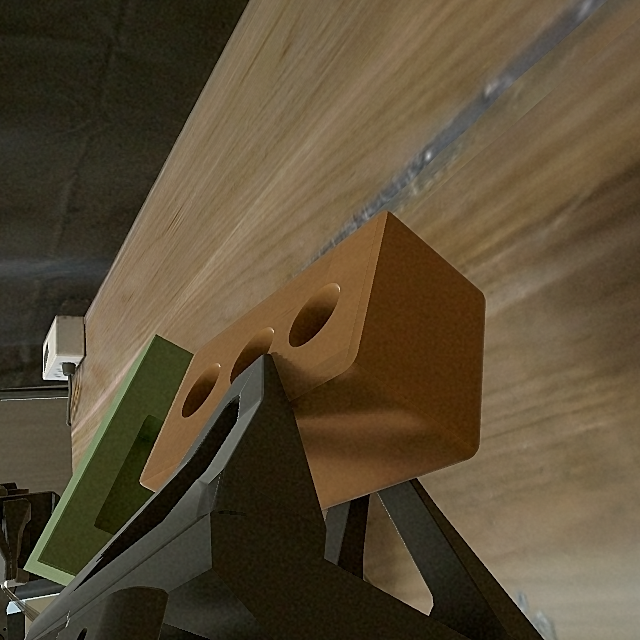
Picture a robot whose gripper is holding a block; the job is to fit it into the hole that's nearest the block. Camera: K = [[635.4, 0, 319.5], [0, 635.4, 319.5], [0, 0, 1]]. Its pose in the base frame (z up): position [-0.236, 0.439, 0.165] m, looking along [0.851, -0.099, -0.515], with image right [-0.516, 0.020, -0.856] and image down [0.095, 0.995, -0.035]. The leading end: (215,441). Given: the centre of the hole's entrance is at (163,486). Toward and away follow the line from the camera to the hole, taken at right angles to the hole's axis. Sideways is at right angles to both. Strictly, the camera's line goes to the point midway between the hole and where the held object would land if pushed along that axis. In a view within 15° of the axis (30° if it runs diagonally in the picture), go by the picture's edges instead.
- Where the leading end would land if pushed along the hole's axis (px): (132,494)
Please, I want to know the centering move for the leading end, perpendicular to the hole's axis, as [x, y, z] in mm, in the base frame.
[0.7, -2.4, -15.3]
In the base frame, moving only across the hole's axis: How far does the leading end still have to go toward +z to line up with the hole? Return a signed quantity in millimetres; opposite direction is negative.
-15
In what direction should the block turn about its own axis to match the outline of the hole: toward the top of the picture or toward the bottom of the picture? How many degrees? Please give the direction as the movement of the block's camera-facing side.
Down, 0.5°
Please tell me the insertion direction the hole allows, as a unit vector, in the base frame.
[0.96, 0.29, 0.00]
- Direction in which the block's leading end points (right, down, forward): [-0.64, 0.41, 0.65]
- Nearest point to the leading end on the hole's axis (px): (254,432)
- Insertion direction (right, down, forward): [-0.49, 0.38, 0.79]
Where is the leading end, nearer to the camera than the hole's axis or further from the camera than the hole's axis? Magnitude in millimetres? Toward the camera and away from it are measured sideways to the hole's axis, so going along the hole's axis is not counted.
Nearer, 15 mm
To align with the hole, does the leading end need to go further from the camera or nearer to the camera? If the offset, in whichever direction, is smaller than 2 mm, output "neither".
Further
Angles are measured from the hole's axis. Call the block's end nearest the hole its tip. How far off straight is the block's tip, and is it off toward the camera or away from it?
11.5°, toward the camera
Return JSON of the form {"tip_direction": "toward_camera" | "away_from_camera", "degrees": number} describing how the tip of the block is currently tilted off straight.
{"tip_direction": "toward_camera", "degrees": 11.5}
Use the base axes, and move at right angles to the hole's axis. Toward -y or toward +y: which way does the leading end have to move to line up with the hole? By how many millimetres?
-y, 2 mm
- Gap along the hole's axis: 111 mm
